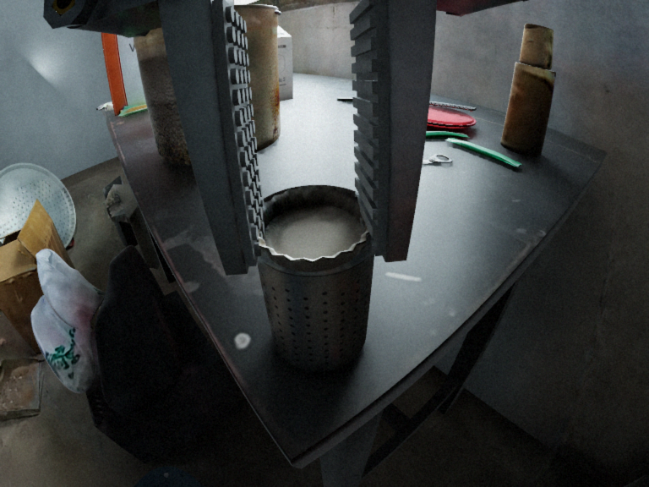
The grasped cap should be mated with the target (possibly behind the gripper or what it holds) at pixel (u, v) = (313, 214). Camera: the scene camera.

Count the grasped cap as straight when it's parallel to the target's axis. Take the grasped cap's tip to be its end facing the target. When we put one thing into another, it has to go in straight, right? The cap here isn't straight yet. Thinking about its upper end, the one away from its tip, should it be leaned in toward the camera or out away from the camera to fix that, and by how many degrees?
Out away from the camera, 5 degrees.
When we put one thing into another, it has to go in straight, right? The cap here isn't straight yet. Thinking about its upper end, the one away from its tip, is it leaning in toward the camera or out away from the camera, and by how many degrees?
In toward the camera, 5 degrees.
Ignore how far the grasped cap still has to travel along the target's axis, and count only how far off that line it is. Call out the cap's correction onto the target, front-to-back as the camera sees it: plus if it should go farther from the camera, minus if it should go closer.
+13.1 mm
